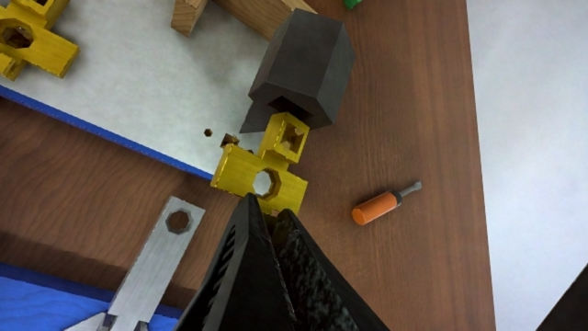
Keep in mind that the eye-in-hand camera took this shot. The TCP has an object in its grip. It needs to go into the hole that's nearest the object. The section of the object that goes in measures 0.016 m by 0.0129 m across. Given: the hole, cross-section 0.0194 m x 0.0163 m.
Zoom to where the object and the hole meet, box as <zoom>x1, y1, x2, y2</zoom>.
<zoom>200, 60, 400, 260</zoom>
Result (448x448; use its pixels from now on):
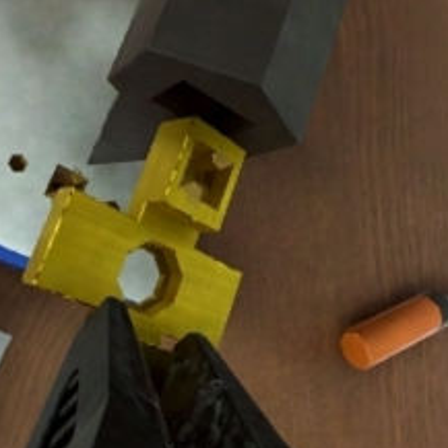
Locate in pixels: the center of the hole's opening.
x=202, y=112
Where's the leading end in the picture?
x=203, y=136
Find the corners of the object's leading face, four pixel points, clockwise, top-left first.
x=160, y=122, x=195, y=115, x=247, y=151, x=210, y=155
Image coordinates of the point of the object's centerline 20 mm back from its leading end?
x=174, y=218
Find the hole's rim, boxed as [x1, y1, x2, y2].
[149, 79, 258, 139]
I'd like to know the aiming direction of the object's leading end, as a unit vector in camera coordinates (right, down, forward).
[0.32, -0.92, 0.22]
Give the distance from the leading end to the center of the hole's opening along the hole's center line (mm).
3.3
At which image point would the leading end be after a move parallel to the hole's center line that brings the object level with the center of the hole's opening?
x=208, y=123
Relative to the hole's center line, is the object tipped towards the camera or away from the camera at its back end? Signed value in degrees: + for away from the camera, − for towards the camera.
0.6
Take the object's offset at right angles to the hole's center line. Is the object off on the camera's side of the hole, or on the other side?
the other side
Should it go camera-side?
Yes.
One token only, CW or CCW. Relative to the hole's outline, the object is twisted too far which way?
CW
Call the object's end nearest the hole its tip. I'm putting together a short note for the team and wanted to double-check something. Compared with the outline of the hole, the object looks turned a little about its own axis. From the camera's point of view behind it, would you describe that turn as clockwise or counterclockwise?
Clockwise
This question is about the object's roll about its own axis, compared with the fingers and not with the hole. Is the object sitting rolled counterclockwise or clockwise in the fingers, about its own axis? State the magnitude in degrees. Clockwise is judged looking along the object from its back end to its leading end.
11.3° clockwise
